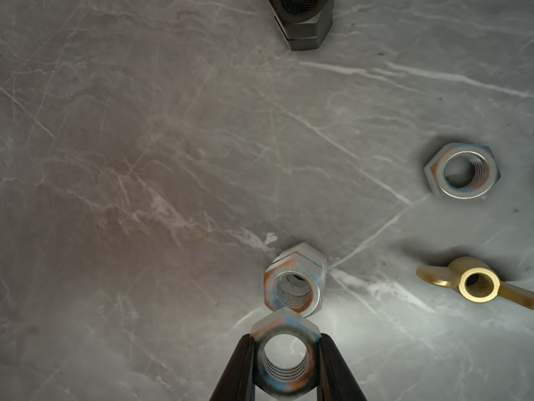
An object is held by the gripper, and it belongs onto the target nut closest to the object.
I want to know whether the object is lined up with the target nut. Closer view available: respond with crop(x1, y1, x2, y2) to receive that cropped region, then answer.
crop(170, 171, 400, 401)
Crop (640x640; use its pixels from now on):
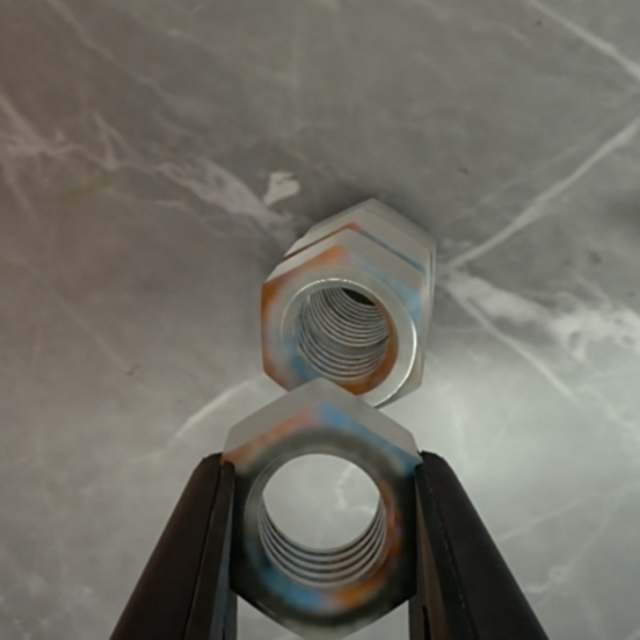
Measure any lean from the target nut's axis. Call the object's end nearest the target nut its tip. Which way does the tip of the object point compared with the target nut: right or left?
Left
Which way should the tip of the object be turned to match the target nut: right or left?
Right
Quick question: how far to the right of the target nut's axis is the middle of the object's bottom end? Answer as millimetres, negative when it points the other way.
4.9
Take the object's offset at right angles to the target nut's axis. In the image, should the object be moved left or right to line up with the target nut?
Left
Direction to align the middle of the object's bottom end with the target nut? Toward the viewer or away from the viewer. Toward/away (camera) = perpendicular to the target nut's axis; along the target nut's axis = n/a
Toward
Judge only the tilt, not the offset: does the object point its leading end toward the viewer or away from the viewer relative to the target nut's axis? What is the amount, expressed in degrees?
Away, 14.0°
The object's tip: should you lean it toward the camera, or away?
toward
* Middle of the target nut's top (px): [336, 339]
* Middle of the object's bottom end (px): [320, 482]
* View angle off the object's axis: 20.8°
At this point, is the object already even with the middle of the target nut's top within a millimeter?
No
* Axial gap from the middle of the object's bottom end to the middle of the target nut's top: 15.3 mm
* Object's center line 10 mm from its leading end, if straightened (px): [303, 531]
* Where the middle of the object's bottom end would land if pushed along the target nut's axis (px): [340, 422]
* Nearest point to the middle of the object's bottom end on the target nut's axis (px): [315, 386]
